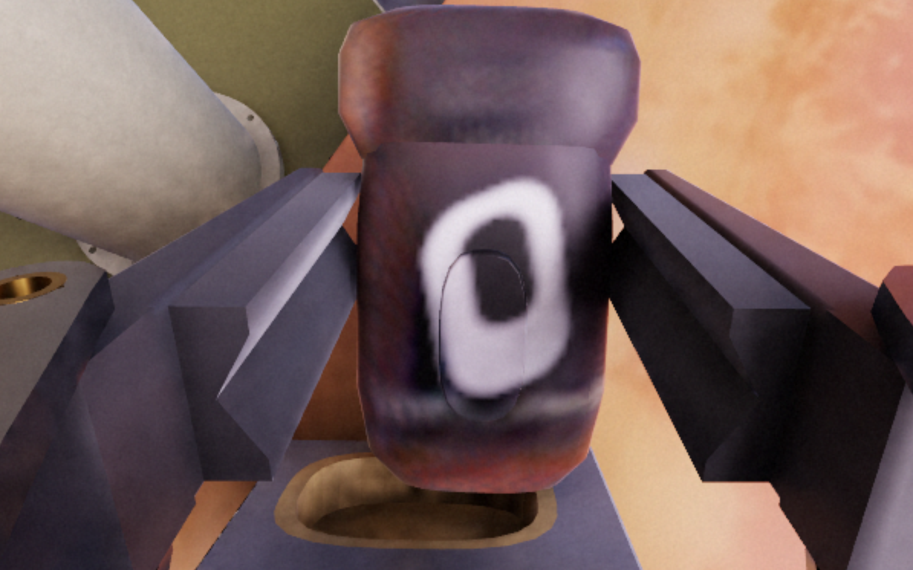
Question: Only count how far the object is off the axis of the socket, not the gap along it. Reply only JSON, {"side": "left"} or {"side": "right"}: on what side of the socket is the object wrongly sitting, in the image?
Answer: {"side": "right"}
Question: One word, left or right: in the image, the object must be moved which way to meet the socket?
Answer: left
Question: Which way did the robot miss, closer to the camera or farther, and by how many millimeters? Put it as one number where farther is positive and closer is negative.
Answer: +6.0 mm
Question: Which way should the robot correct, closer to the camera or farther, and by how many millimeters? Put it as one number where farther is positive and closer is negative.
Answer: -6.0 mm
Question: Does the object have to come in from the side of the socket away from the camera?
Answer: Yes
